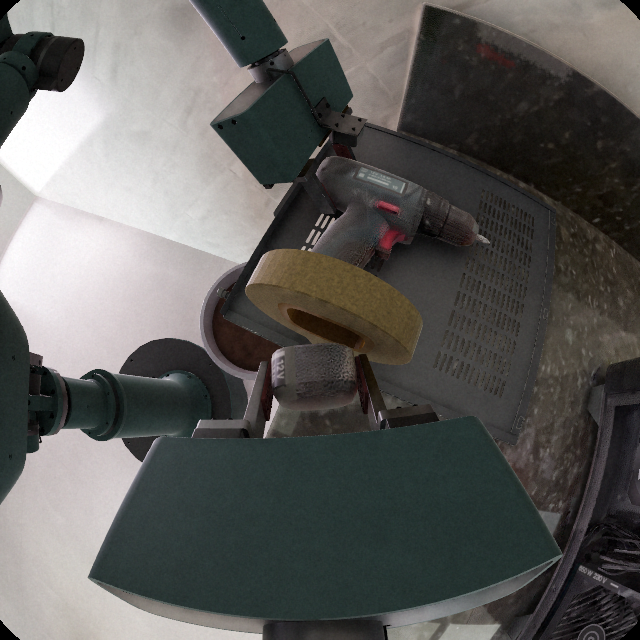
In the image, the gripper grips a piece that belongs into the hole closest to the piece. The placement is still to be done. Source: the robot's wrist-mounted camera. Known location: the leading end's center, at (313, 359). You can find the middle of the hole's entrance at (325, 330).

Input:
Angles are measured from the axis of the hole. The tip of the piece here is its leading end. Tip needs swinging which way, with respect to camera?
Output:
Toward the camera.

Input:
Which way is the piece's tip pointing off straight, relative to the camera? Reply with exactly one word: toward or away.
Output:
away

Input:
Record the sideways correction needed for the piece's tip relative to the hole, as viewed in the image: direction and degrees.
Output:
Right, 25°

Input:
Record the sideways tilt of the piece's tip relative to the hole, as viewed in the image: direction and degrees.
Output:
Left, 25°

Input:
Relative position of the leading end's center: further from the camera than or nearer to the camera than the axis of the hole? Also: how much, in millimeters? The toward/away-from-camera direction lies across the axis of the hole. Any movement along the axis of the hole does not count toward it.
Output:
Unclear from this view: somewhere between 6.0 mm nearer and 8.0 mm further. I'd look again from closer, or from another side.
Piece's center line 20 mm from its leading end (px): (315, 387)
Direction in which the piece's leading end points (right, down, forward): [-0.07, -0.86, 0.50]
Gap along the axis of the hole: 21.4 mm
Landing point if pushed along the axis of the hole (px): (325, 330)
